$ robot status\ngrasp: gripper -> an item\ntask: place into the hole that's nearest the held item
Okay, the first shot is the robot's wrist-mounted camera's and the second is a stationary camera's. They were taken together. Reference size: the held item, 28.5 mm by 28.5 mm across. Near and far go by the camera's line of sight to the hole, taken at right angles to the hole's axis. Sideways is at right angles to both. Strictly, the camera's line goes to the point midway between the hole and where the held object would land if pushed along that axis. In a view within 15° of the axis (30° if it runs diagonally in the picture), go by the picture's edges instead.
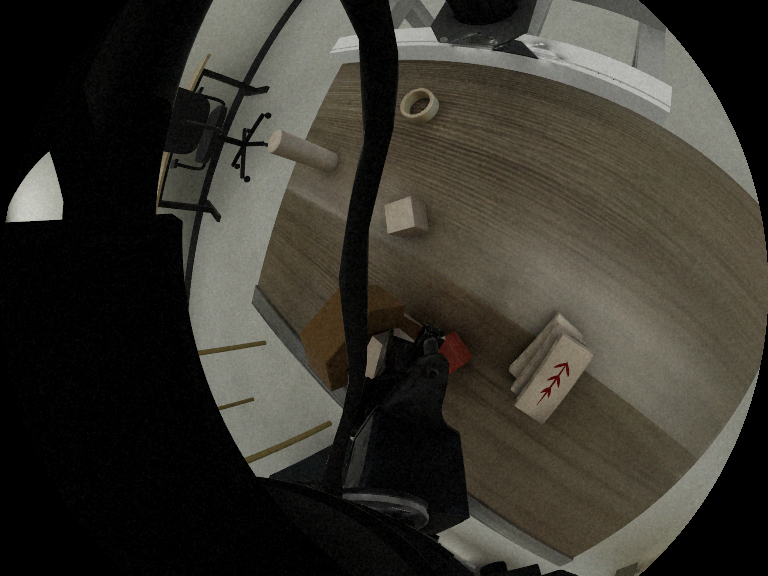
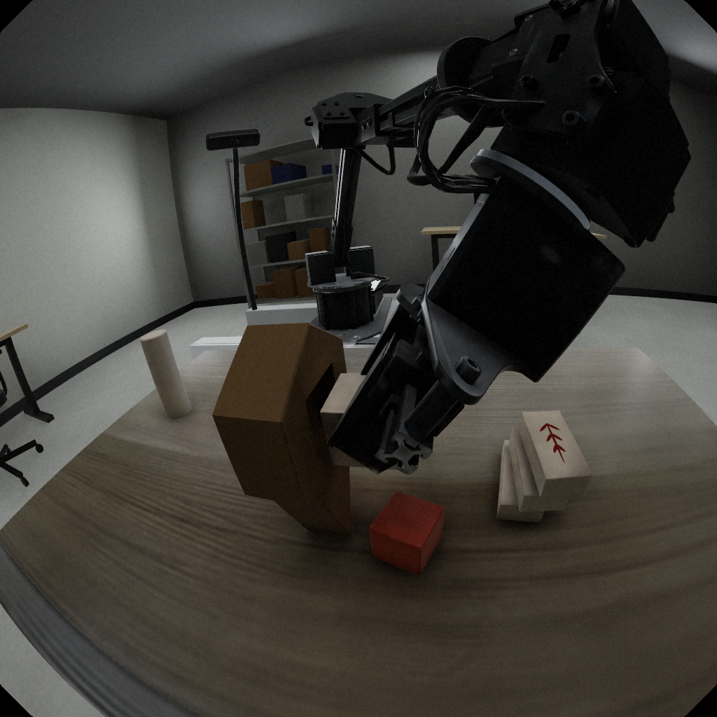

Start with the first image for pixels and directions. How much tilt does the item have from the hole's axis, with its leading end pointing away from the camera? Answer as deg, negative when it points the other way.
1
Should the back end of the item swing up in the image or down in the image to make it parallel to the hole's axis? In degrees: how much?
up, 1°
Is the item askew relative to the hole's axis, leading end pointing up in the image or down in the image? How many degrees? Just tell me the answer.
up, 1°
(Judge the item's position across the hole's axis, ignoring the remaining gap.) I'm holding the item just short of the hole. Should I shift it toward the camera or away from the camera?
I should shift it toward the camera.
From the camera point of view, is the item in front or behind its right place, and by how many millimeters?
Behind, 2 mm
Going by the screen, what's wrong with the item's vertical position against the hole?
It's high
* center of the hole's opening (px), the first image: [368, 349]
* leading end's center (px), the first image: [378, 347]
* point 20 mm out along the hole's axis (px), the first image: [390, 368]
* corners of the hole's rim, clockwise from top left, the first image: [362, 335], [391, 327], [373, 361], [344, 372]
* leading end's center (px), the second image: [336, 418]
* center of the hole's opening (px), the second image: [326, 413]
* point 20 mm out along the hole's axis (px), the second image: [373, 415]
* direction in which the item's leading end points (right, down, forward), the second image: [-0.96, 0.01, 0.27]
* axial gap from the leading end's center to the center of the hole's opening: 3 mm
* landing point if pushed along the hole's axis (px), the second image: [330, 418]
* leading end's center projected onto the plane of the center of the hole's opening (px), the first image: [375, 344]
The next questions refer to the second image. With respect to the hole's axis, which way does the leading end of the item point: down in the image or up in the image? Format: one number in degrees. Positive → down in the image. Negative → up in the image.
0
